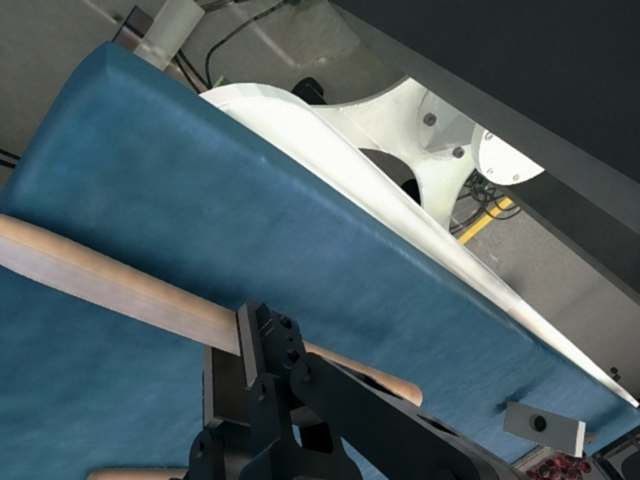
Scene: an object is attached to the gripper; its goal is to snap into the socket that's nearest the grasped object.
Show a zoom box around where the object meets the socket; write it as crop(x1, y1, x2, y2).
crop(320, 220, 580, 480)
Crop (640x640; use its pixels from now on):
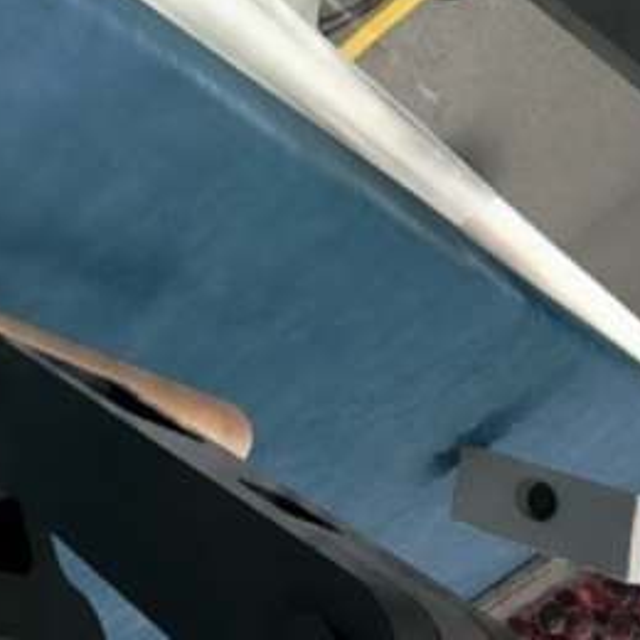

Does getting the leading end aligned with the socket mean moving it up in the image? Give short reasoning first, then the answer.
Leading end at (231, 439), socket at (535, 499)
Gap along the axis ≈ 237.5 mm
Pushed straight in, it lands at (531, 512)
Its miss has a component of 12.9 px down in the image
Scale that way ≈ 2.92 px/mm
Offset = 12.9 / 2.92 = 4.4 mm
Final answer: yes

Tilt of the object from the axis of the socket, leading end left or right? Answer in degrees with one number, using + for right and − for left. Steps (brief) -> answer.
Leading end at (231, 439)
10 mm back along its center line: (206, 429)
If it were straight, that would be at (209, 434)
The difference has a component of 3.6 px left
At about 4.02 px/mm, that's 3.6 / 4.02 = 0.9 mm
Its back end leans asin(0.9 / 10) = 5° that way, so its leading end points right
Final answer: 5

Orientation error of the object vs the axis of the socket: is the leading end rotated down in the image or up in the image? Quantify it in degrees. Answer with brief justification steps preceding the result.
Leading end at (231, 439)
10 mm back along its center line: (206, 429)
If it were straight, that would be at (209, 434)
The difference has a component of 5.2 px up in the image
At about 4.81 px/mm, that's 5.2 / 4.81 = 1.1 mm
Its back end leans asin(1.1 / 10) = 6° that way, so its leading end points down in the image
Final answer: down, 6°
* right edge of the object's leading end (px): (255, 436)
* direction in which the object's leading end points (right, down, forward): [0.70, 0.44, 0.56]
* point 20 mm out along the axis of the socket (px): (520, 495)
